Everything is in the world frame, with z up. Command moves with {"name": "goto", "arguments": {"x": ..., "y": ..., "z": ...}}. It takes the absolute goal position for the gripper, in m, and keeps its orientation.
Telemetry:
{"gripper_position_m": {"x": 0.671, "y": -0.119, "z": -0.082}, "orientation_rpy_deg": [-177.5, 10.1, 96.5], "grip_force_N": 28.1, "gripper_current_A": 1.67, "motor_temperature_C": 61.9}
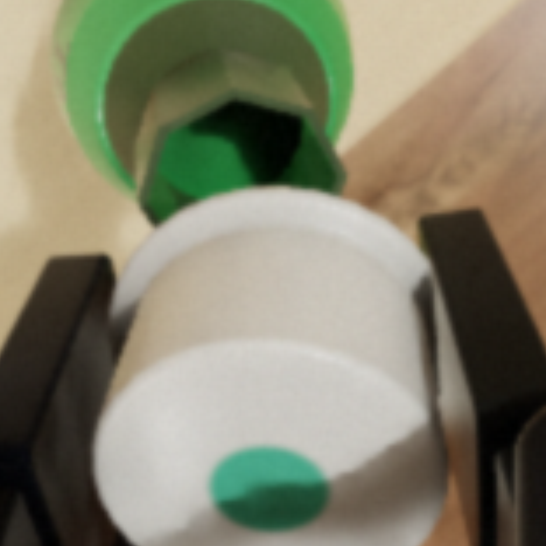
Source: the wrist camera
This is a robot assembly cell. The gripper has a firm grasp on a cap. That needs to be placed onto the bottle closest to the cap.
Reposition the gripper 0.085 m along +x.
{"name": "goto", "arguments": {"x": 0.756, "y": -0.119, "z": -0.082}}

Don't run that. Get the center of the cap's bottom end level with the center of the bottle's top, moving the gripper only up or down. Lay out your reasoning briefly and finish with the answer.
Now at {"x": 0.671, "y": -0.119, "z": -0.082}
Move by {"x": 0.000, "y": 0.000, "z": -0.034}
x: 0.671 + 0.000 = 0.671
y: -0.119 + 0.000 = -0.119
z: -0.082 - 0.034 = -0.116
=> {"name": "goto", "arguments": {"x": 0.671, "y": -0.119, "z": -0.116}}

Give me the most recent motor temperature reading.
61.9 C
